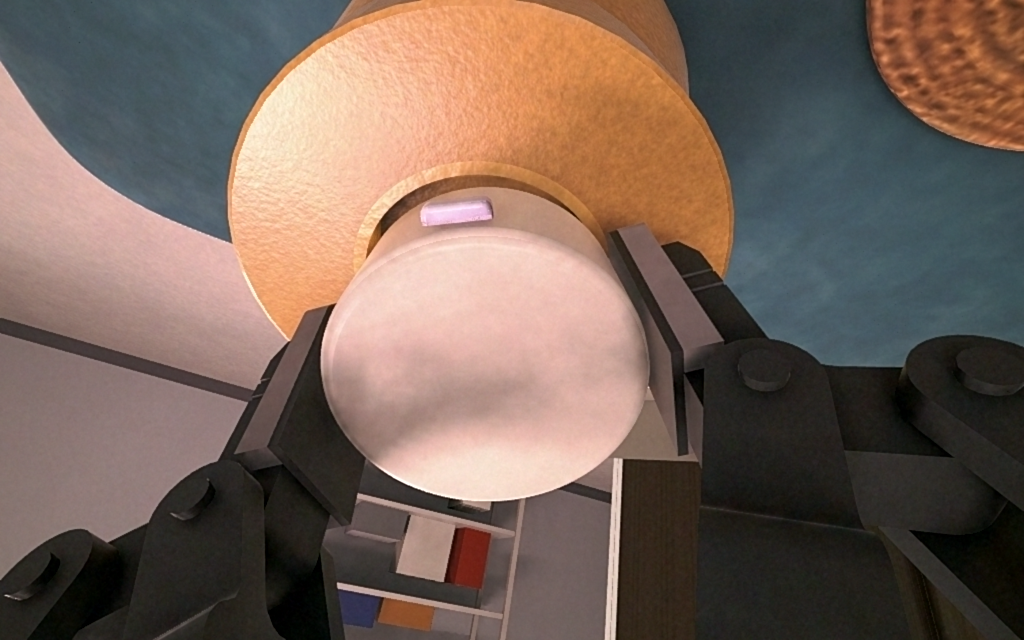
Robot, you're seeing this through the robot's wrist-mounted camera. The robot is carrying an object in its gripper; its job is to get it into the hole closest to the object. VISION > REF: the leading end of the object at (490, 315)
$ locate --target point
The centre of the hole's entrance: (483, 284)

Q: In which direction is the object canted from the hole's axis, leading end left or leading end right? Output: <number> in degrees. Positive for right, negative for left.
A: 0

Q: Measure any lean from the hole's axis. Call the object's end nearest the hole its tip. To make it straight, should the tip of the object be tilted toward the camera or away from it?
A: The tip should be tilted 13° toward the camera.

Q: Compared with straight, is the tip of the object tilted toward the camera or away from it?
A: The tip is tilted 13° away from the camera.

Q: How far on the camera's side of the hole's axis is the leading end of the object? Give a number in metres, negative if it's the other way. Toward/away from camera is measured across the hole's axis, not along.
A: 0.0029

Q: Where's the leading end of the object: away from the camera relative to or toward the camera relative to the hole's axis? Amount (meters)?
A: Toward, 0.0029 m
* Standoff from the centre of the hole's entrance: 0.0143 m
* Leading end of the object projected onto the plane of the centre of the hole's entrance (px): (492, 275)
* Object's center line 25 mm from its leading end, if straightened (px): (484, 410)
